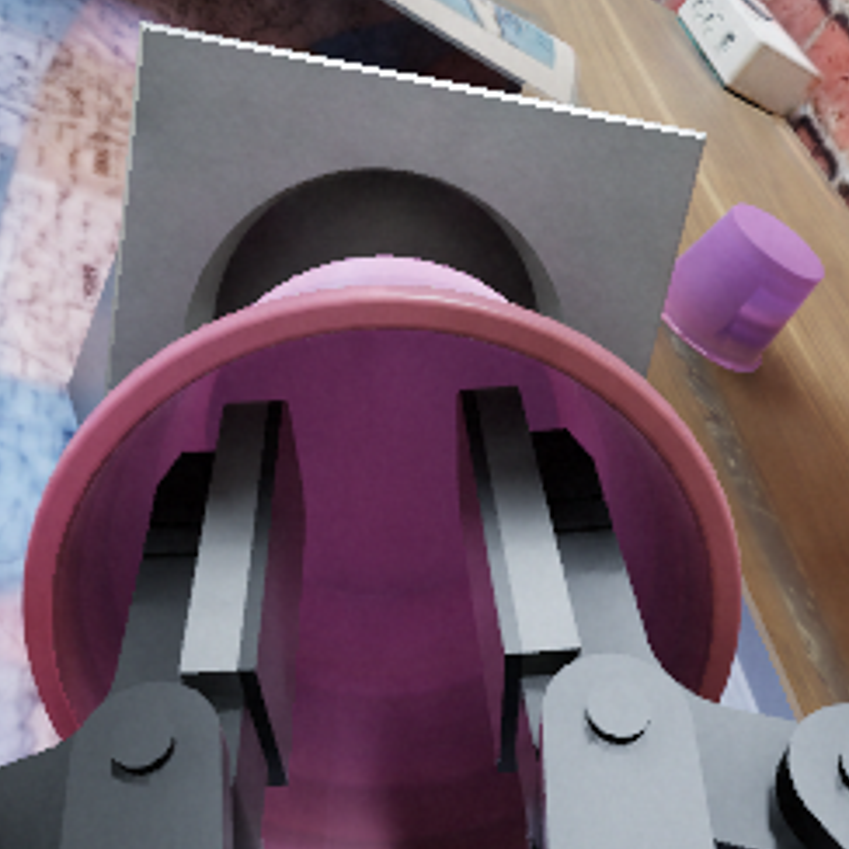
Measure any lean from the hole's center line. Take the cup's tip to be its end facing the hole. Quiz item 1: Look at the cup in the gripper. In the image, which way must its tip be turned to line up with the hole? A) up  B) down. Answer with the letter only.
B

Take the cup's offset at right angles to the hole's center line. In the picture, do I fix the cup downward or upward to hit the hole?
Fix it upward in the picture.

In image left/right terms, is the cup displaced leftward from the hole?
No
